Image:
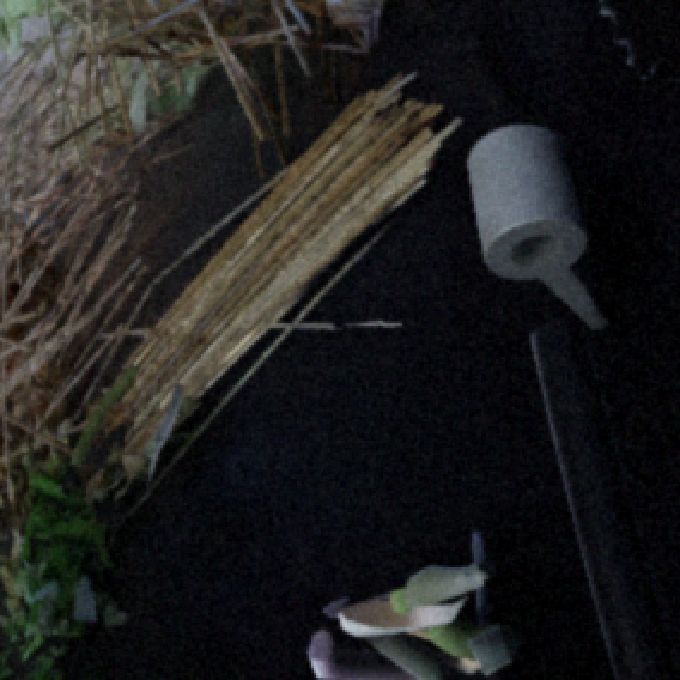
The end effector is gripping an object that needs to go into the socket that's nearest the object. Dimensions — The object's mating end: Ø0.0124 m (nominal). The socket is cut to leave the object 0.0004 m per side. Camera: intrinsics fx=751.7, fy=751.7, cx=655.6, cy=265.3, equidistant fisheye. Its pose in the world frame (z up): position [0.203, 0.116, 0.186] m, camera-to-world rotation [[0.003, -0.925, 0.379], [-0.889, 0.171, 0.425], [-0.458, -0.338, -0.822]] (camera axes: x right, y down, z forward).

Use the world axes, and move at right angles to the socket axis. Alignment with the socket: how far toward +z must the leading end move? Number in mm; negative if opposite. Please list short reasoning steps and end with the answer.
Move to the right ≈ -0.3 mm, along [0.27, -0.83, -0.48]
Move further from the camera ≈ 2.0 mm, along [-0.15, 0.46, -0.88]
z: -0.3 × -0.48 + 2.0 × -0.88 = -1.6 mm
So: -1.6
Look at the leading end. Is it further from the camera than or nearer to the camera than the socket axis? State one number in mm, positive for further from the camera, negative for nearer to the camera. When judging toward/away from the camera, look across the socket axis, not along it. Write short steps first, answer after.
Leading end at (557,331), socket at (536,251)
Gap along the axis ≈ 23.6 mm
Pushed straight in, it lands at (536,246)
Its miss has a component of 4.6 px nearer to the camera
Scale that way ≈ 2.27 px/mm
Offset = 4.6 / 2.27 = 2.0 mm
So: -2.0
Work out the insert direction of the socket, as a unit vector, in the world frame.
[0.95, 0.31, 0.00]
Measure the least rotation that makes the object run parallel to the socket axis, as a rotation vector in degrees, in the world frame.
[0, -1, 0]
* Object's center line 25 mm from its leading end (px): (582,433)
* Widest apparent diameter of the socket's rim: 54 px
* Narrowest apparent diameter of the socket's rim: 29 px
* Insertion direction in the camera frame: [-0.28, -0.82, 0.49]
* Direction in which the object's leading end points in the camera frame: [-0.27, -0.82, 0.50]
